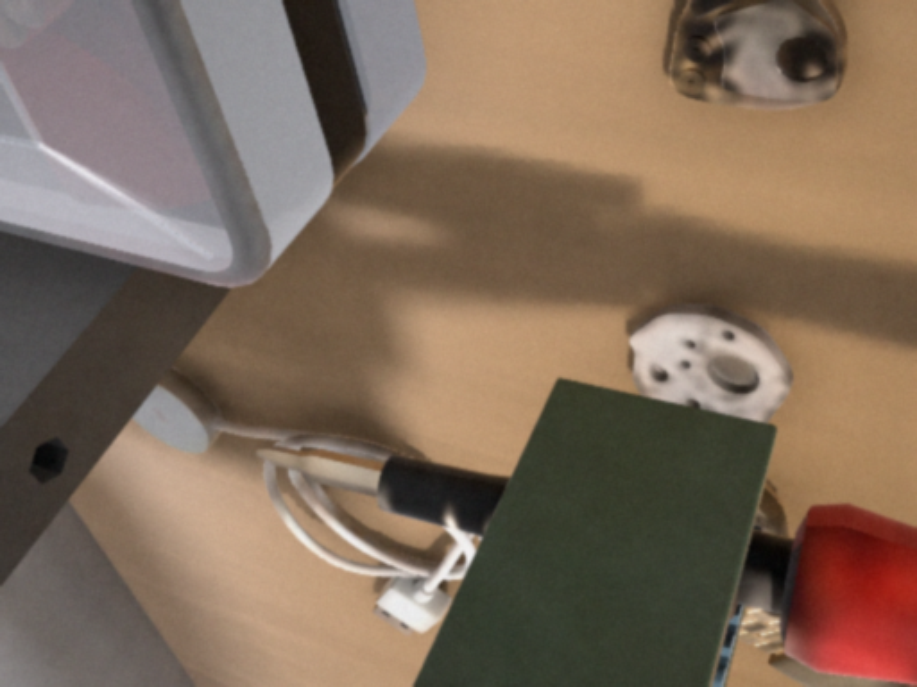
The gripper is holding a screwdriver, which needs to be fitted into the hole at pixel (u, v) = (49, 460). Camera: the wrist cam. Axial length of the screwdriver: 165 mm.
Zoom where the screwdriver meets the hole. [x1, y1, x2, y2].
[0, 127, 560, 687]
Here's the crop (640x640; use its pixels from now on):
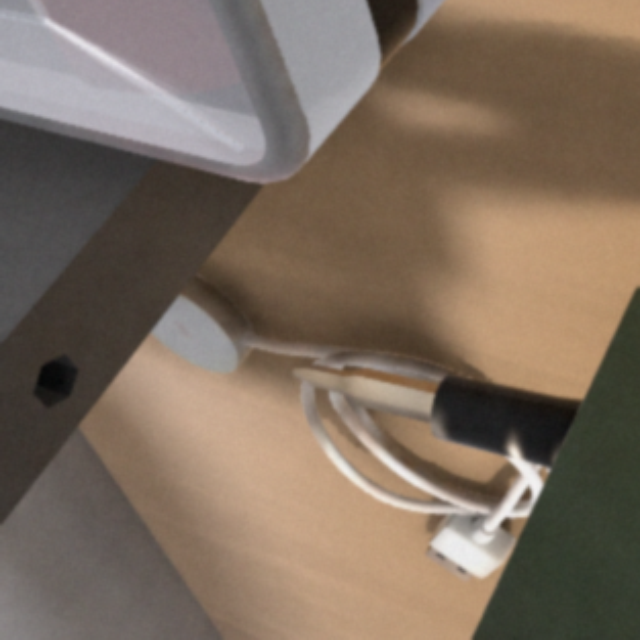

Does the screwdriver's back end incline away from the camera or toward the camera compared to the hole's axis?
Away

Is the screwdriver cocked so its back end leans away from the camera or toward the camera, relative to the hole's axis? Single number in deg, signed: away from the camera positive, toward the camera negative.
+6.4

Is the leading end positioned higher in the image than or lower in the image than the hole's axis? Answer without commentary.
Higher

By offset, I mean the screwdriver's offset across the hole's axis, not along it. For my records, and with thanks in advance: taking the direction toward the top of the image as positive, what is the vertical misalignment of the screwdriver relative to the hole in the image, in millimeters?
+9.4 mm

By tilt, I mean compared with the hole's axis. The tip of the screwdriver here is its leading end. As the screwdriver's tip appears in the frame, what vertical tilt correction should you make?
Tip tilted up
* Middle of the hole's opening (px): (56, 381)
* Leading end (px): (295, 370)
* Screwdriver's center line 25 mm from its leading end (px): (501, 419)
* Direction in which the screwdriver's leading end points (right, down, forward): [-0.92, -0.17, 0.36]
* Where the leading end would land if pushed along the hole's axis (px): (82, 307)
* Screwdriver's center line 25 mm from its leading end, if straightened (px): (487, 428)
